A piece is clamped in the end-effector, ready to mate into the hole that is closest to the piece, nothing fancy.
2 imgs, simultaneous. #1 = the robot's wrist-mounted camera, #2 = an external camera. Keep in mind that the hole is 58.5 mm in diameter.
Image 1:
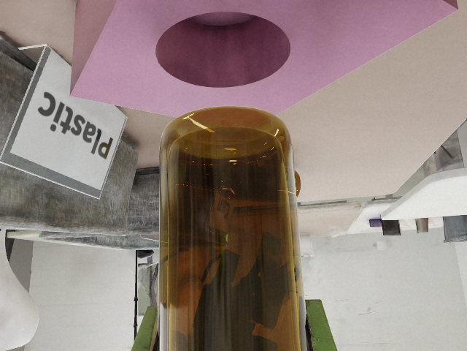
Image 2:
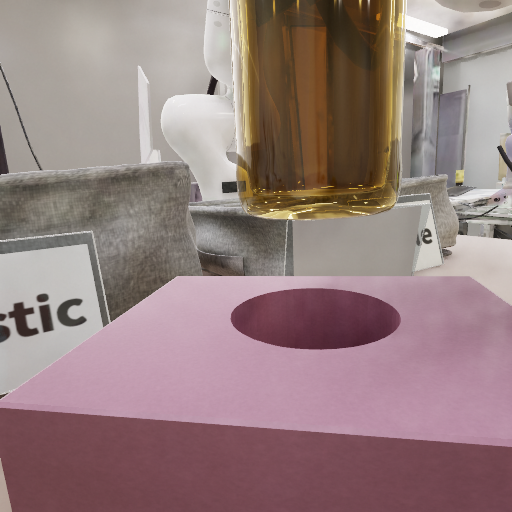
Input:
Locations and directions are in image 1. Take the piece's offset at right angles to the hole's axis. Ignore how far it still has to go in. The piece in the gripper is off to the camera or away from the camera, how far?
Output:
To the camera, 2.5 mm.
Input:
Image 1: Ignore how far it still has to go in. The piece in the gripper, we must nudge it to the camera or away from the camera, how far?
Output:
Away from the camera, 2.5 mm.
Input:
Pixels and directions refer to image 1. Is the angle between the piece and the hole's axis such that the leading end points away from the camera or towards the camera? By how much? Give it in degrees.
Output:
0°
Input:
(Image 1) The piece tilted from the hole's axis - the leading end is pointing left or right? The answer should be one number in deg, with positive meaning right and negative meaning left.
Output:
0
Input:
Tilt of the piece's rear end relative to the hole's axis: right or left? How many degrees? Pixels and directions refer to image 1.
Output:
0°
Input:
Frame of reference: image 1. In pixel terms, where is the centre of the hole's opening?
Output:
(223, 55)
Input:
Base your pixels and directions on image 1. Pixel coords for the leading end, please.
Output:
(225, 128)
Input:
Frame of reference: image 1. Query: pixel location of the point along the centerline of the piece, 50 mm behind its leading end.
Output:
(230, 252)
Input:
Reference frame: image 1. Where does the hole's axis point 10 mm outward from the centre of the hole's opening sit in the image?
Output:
(224, 76)
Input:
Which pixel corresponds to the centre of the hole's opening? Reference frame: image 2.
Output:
(312, 312)
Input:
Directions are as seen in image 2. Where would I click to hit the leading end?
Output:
(316, 213)
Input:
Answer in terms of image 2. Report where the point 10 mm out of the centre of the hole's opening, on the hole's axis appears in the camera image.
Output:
(312, 285)
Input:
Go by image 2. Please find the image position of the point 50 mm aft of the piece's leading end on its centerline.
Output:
(315, 53)
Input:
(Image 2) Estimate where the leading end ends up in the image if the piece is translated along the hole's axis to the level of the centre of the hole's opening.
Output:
(318, 310)
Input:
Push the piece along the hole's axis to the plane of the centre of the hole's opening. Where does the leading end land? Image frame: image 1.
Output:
(222, 52)
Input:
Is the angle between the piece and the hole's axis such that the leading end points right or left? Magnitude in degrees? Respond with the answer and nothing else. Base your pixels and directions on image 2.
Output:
0°
